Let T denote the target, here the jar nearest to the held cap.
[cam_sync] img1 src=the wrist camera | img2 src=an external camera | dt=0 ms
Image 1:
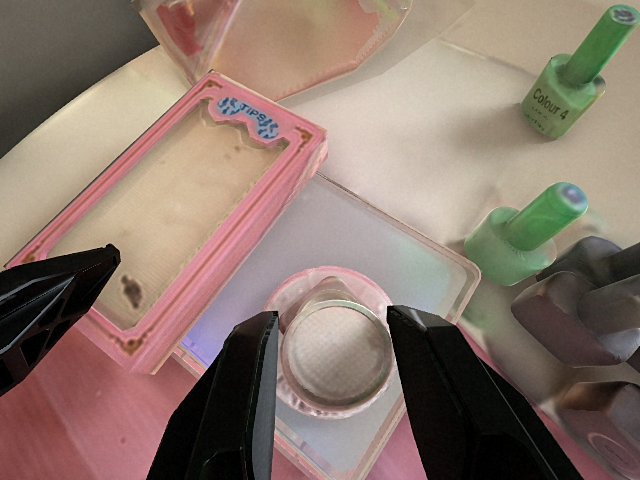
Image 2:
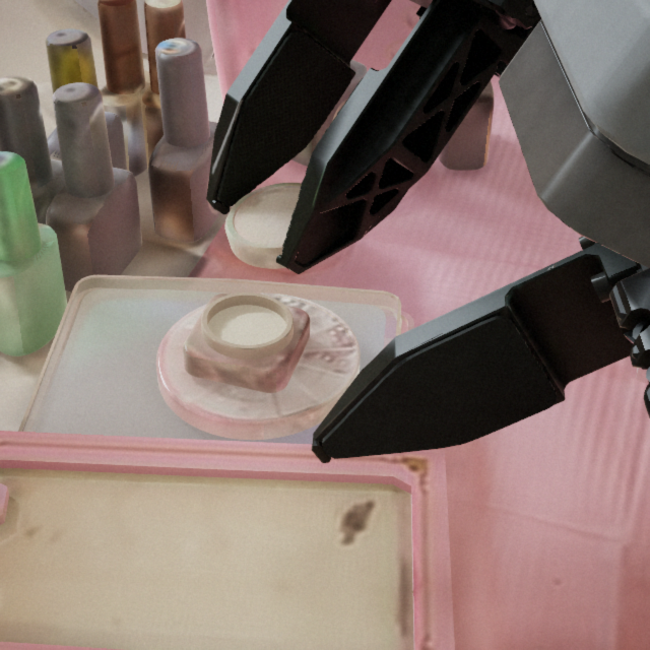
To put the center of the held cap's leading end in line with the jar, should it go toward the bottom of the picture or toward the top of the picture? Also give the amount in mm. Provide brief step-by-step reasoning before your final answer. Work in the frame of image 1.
Leading end at (335, 356), jar at (329, 322)
Gap along the axis ≈ 23.4 mm
Pushed straight on, it lands at (334, 361)
Its miss has a component of 39.3 px toward the bottom of the picture
Scale that way ≈ 2.91 px/mm
Offset = 39.3 / 2.91 = 13.5 mm
So: 13.5 mm up
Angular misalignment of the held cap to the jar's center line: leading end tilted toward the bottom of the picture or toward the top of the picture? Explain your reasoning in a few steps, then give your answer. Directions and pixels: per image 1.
Leading end at (335, 356)
10 mm back along its center line: (337, 345)
If it were straight, that would be at (336, 353)
The difference has a component of 7.3 px toward the top of the picture
At about 3.96 px/mm, that's 7.3 / 3.96 = 1.8 mm
Its upper end leans asin(1.8 / 10) = 10° that way, so its leading end points toward the bottom of the picture
So: Down
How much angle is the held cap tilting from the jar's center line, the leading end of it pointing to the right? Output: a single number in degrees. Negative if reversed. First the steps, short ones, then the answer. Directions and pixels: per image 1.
Leading end at (335, 356)
10 mm back along its center line: (337, 345)
If it were straight, that would be at (336, 353)
The difference has a component of 1.7 px to the right
At about 3.81 px/mm, that's 1.7 / 3.81 = 0.4 mm
Its upper end leans asin(0.4 / 10) = 2° that way, so its leading end points to the left
So: -2
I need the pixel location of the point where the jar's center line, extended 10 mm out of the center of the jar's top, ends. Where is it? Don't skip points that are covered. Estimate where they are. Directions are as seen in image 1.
(329, 317)
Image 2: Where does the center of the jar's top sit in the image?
(246, 319)
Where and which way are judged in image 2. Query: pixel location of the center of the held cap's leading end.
(284, 233)
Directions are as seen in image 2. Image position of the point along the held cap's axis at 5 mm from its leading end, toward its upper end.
(281, 218)
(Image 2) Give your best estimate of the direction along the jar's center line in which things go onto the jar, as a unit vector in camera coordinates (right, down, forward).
[-0.01, 0.78, 0.63]
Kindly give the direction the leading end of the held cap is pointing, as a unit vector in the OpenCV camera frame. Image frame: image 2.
[0.17, 0.73, 0.66]
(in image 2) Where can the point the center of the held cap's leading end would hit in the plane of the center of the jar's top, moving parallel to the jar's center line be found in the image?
(285, 301)
